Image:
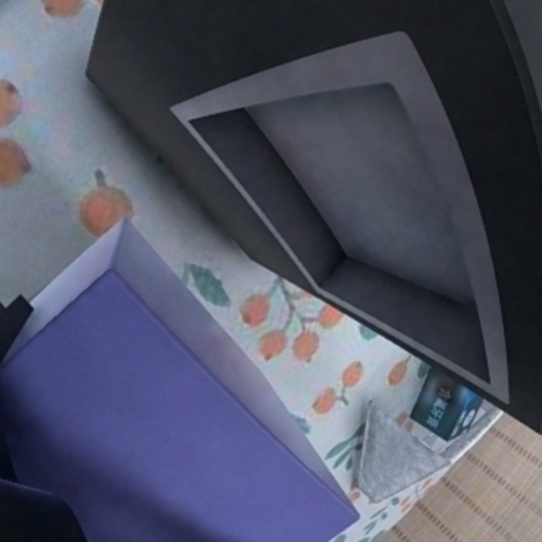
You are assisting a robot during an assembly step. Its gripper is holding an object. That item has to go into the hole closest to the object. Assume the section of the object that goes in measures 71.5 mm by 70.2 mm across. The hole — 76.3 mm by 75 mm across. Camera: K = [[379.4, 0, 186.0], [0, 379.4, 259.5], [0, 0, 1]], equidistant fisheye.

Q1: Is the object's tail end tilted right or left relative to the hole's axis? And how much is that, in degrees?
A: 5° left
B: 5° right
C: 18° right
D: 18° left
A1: A
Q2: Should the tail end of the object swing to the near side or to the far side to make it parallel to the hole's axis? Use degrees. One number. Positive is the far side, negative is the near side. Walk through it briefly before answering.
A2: If it were straight, the object would be seen about 93° from end-on
It's seen about 95° from end-on
Its tail end leans 95 - 93 = 2° to the far side, so its leading end points to the near side
Final answer: -2
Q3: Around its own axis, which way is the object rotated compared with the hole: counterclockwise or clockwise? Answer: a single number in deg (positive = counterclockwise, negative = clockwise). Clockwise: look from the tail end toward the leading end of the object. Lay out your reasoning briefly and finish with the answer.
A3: Across its leading end, its midline runs from [120, 228] to [302, 428]
Matched to the hole, that would run from [121, 233] to [293, 415]
So it's rolled about 10° counterclockwise
Final answer: 10
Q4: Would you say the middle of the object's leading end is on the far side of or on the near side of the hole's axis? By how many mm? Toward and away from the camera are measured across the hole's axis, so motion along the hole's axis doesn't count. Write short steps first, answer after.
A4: Leading end at [226, 346], hole at [338, 237]
Gap along the axis ≈ 36.7 mm
Pushed straight in, it lands at [332, 234]
Its miss has a component of 1.9 px to the far side
Scale that way ≈ 1.43 px/mm
Offset = 1.9 / 1.43 = 1.3 mm
Final answer: Far side, 1.3 mm
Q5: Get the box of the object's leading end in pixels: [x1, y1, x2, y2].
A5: [109, 215, 364, 517]
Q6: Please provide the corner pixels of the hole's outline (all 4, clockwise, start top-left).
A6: [187, 120], [389, 77], [491, 385], [318, 287]
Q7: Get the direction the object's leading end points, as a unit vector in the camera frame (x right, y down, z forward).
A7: [0.76, -0.65, -0.02]
